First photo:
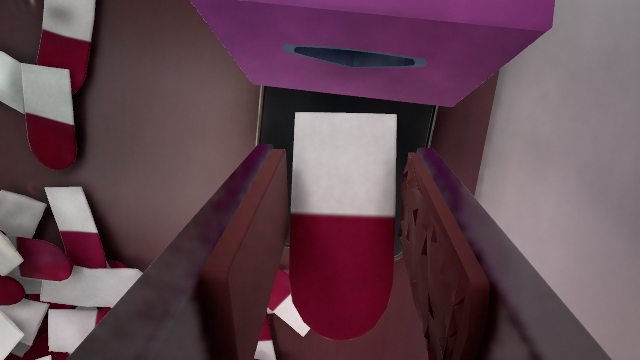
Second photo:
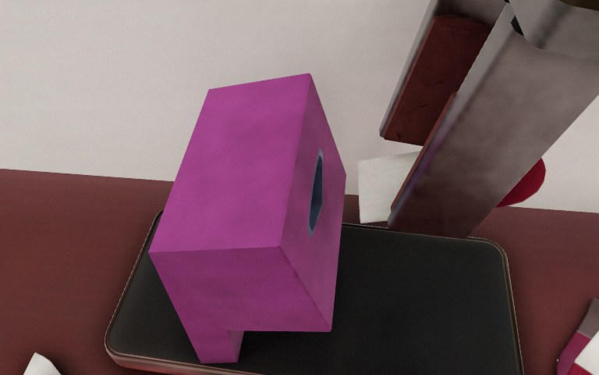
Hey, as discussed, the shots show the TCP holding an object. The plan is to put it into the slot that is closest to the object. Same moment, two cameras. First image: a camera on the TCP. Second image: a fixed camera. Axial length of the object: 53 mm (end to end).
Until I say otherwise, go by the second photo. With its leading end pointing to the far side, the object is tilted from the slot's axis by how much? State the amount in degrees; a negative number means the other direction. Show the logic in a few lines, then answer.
If it were straight, the object would be seen about 79° from end-on
It's seen about 84° from end-on
Its back end leans 84 - 79 = 5° to the far side, so its leading end points to the near side
Answer: -5

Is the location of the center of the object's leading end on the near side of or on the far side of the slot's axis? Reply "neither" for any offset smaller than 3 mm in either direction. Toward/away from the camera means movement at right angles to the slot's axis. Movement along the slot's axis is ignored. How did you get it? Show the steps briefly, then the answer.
The second photo: leading end at (359, 192), slot at (317, 194)
The first photo: leading end at (345, 114), slot at (353, 59)
Let g be the gap along the axis, d the offset away from the second photo's camera, and s the offset downward in the second photo
s ≈ 0.4 mm
In the second photo it looks 12.9 mm out along the axis: 0.96 g + 0.28 d = 12.9
In the first photo it looks -0.2 mm across the axis (right is positive): 0.63 d - 0.78 s = -0.2
Solving: g = 13.4 mm, d = 0.2 mm
Answer: neither
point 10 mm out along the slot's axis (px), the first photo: (348, 100)
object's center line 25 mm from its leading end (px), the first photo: (342, 218)
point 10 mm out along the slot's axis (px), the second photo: (348, 192)
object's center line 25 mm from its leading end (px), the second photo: (442, 181)
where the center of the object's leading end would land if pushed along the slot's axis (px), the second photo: (317, 195)
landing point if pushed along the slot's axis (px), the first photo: (352, 59)
